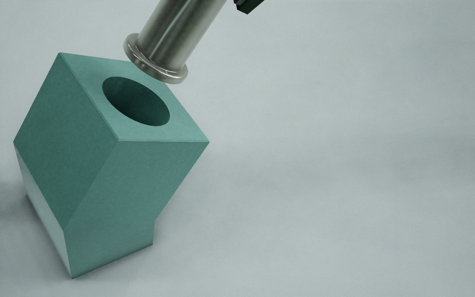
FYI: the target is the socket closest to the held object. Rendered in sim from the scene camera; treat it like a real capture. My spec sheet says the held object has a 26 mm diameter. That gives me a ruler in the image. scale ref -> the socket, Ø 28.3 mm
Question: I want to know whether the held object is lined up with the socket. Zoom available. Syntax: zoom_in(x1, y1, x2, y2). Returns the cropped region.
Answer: zoom_in(70, 0, 280, 210)
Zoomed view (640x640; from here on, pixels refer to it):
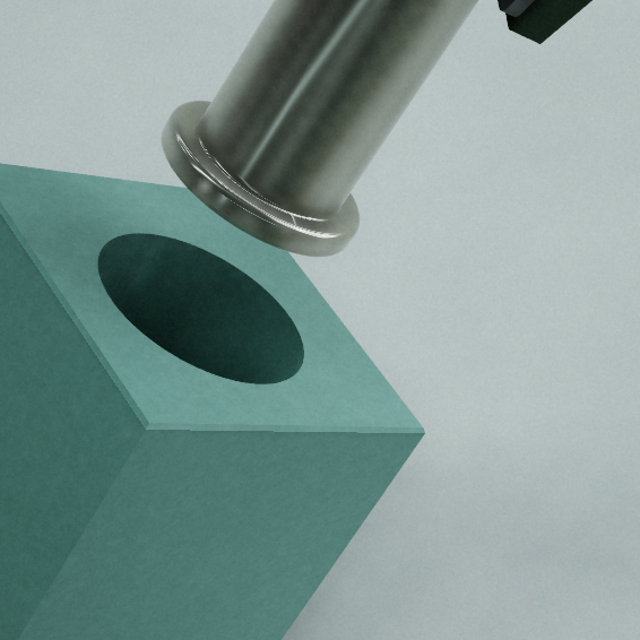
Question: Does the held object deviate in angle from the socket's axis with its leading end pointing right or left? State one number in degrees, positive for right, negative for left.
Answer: -2
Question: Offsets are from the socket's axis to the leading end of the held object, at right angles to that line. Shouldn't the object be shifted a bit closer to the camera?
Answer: Yes
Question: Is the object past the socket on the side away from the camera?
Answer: Yes
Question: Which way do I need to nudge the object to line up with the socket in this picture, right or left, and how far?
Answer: Right, 2.0 mm
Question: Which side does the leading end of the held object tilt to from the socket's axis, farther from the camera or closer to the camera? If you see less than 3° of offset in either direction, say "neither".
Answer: neither
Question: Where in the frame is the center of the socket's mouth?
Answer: (203, 307)
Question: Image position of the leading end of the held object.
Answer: (255, 189)
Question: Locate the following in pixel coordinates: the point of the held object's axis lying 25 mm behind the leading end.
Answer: (362, 21)
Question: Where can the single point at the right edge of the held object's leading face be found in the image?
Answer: (346, 247)
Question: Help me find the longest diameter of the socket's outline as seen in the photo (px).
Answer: 231 px
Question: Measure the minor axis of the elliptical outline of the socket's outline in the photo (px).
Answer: 107 px
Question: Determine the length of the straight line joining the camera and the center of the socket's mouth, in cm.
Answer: 25.2 cm
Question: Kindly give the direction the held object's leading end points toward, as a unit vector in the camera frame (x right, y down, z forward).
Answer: [-0.55, 0.72, 0.43]
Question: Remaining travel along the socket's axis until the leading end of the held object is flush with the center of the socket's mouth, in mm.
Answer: 16.6 mm
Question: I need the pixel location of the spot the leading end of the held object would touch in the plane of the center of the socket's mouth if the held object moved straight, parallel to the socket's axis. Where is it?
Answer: (192, 293)
